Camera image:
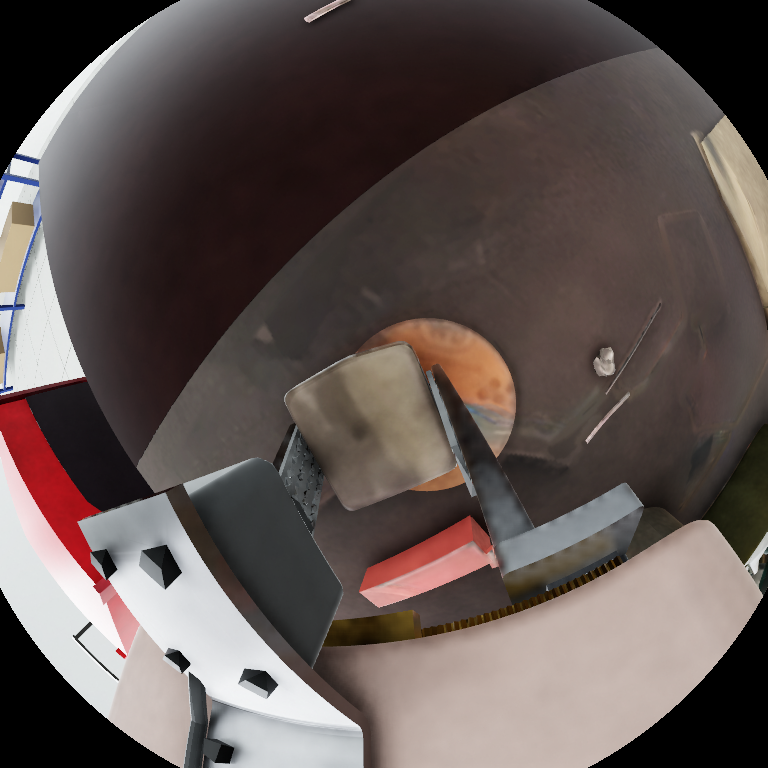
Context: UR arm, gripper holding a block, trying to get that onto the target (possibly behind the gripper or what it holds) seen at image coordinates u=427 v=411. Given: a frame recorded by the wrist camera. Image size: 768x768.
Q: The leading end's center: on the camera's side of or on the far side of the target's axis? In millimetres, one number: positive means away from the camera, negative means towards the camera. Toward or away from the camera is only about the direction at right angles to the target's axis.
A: 5
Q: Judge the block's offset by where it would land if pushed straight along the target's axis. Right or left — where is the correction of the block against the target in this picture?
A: Right
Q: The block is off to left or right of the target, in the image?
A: Left
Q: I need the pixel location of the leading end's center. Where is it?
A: (373, 423)
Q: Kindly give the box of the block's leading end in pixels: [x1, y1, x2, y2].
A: [287, 329, 460, 499]
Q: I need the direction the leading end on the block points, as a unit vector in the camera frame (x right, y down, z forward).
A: [0.11, -0.18, 0.98]
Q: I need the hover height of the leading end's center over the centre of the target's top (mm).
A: 18
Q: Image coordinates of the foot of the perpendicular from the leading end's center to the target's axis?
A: (428, 421)
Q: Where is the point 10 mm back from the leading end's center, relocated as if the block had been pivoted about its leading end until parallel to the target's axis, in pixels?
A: (370, 430)
